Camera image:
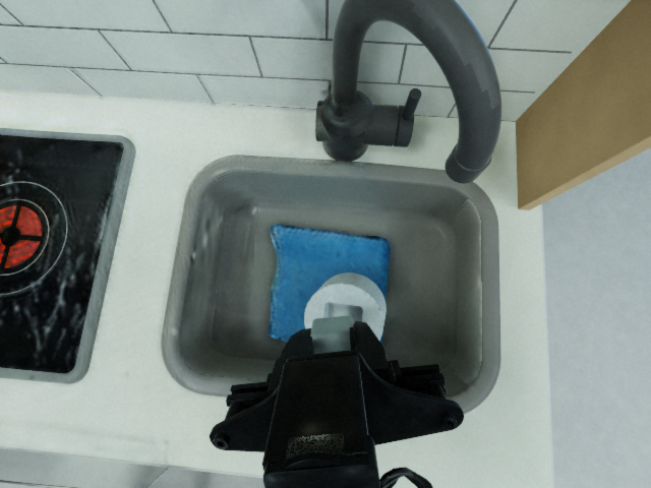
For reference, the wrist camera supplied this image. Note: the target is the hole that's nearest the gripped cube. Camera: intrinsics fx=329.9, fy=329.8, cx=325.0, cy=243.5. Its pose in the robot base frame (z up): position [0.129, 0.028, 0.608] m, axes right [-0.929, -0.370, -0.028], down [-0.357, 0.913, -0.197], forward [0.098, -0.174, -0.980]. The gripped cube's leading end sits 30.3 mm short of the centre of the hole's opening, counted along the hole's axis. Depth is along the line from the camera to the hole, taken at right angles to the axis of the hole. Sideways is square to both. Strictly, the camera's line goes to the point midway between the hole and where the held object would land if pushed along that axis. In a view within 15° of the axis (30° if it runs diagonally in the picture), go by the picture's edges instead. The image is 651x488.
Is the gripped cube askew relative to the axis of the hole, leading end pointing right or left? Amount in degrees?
left, 11°

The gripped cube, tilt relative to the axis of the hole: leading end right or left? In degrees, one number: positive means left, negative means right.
11

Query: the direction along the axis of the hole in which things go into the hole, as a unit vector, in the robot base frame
[-0.08, -0.37, -0.93]

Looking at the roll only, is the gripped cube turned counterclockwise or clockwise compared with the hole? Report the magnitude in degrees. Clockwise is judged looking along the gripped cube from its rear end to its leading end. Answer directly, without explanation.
counterclockwise, 10°

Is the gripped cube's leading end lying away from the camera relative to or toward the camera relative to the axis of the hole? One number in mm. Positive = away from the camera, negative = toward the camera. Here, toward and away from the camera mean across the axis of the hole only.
-4

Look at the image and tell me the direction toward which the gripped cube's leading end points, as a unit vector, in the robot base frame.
[0.13, -0.35, -0.93]
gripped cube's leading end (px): x=334, y=334
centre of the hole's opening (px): x=342, y=322
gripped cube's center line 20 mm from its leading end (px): x=334, y=350
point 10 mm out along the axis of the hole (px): x=339, y=328
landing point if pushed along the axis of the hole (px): x=343, y=317
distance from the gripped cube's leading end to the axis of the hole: 4 mm
